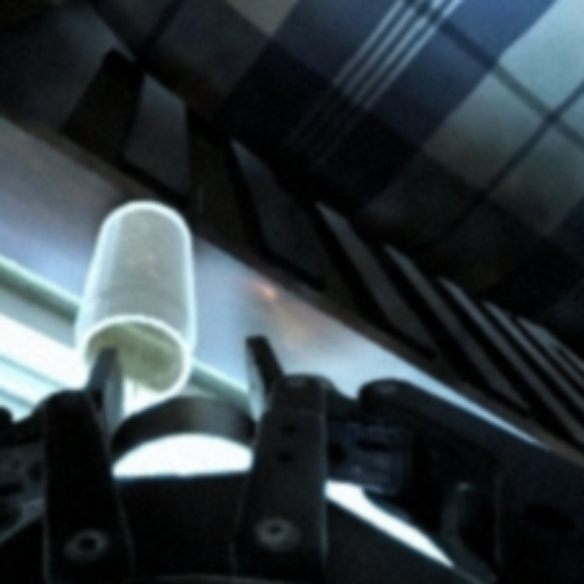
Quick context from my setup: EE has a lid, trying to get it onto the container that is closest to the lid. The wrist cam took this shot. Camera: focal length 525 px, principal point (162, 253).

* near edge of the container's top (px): (133, 314)
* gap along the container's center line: 34.9 mm
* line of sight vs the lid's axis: 47°
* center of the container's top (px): (133, 362)
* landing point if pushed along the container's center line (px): (185, 370)
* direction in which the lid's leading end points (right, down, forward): [0.01, -0.44, 0.90]

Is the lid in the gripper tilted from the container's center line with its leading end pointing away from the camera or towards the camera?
away
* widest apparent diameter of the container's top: 117 px
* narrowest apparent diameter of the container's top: 89 px

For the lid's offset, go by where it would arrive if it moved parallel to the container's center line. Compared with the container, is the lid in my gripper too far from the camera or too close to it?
It's too far from the camera.

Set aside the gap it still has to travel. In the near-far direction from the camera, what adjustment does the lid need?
Move it nearer the camera.
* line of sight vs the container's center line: 41°
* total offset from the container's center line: 17.5 mm
